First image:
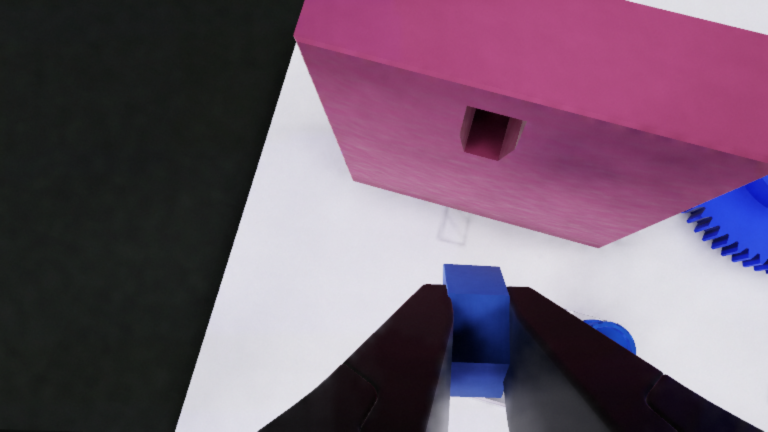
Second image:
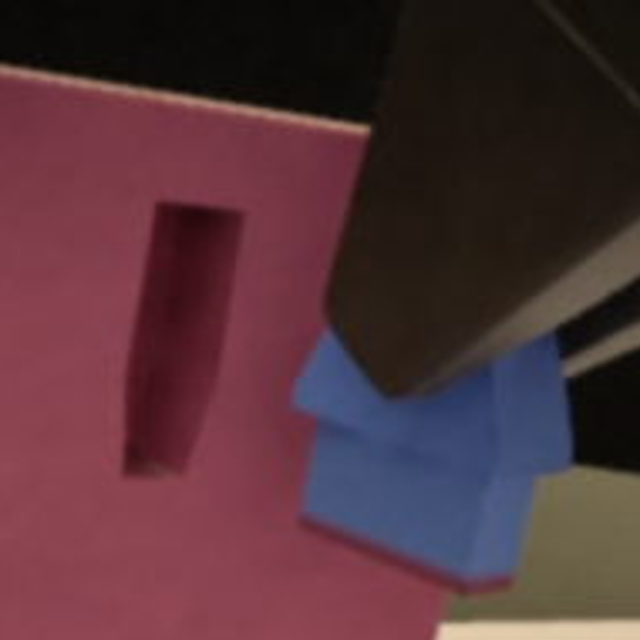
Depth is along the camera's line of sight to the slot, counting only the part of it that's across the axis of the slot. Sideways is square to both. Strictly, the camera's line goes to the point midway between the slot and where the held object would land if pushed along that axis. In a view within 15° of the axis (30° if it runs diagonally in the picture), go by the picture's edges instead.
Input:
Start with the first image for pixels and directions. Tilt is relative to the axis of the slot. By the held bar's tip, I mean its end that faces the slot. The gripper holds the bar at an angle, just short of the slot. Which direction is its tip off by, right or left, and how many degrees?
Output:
Left, 15 degrees

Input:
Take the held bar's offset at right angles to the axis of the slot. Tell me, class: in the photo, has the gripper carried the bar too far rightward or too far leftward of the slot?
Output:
It has carried it too far rightward.

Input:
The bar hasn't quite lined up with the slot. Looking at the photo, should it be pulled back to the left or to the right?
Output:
It should be pulled back to the left.

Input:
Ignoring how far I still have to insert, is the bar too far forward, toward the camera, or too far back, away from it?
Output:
It's too far forward.

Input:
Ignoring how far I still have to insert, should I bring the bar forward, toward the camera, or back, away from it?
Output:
I should bring it back.

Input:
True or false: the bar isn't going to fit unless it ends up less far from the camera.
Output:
False
